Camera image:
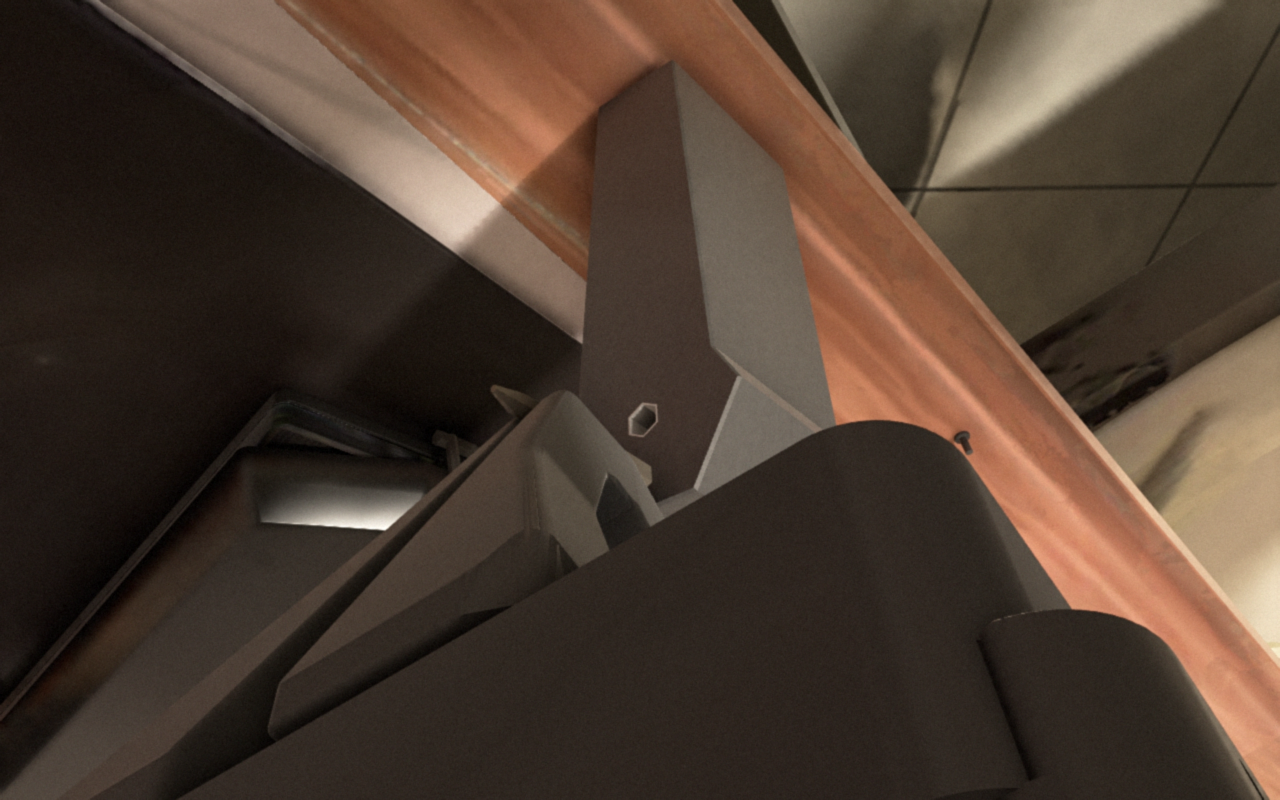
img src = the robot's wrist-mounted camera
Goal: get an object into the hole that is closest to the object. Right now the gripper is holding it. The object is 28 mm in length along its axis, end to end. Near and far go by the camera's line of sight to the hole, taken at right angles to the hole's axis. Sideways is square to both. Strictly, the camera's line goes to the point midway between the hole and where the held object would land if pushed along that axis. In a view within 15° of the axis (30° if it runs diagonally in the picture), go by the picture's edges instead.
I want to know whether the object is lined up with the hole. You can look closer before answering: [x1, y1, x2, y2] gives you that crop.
[440, 310, 770, 640]
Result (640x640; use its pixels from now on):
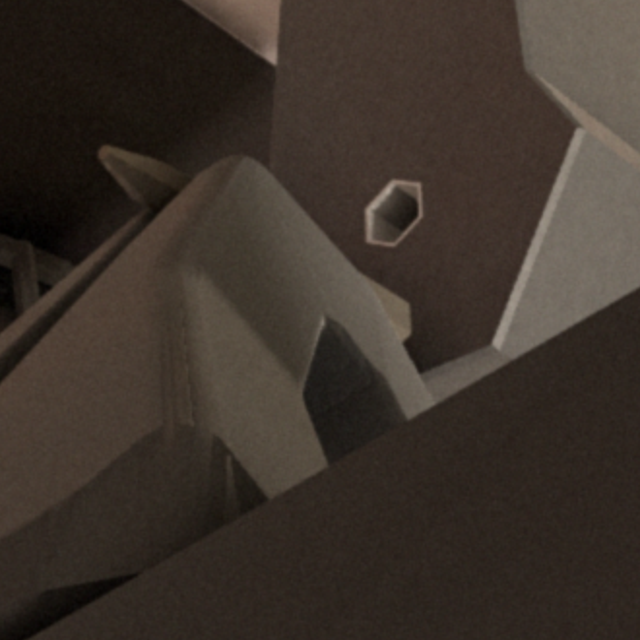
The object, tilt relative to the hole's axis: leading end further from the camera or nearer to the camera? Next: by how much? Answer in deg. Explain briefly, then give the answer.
Leading end at [387, 327]
20 mm back along its center line: [191, 206]
If it were straight, that would be at [182, 203]
The difference has a component of 8.9 px nearer to the camera
At about 9.69 px/mm, that's 8.9 / 9.69 = 0.9 mm
Its tail end leans asin(0.9 / 20) = 3° that way, so its leading end points further from the camera
=> 3° further
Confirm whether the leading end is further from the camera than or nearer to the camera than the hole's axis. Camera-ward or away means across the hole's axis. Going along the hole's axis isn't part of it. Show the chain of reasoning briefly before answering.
Leading end at [387, 327], hole at [393, 212]
Gap along the axis ≈ 3.0 mm
Pushed straight in, it lands at [415, 344]
Its miss has a component of 89.1 px nearer to the camera
Scale that way ≈ 9.59 px/mm
Offset = 89.1 / 9.59 = 9.3 mm
=> nearer
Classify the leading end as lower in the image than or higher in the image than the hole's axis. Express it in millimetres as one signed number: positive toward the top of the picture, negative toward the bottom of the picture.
-7.0
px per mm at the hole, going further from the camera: 9.2
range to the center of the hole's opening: 16.6 cm
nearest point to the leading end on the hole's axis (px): [366, 195]
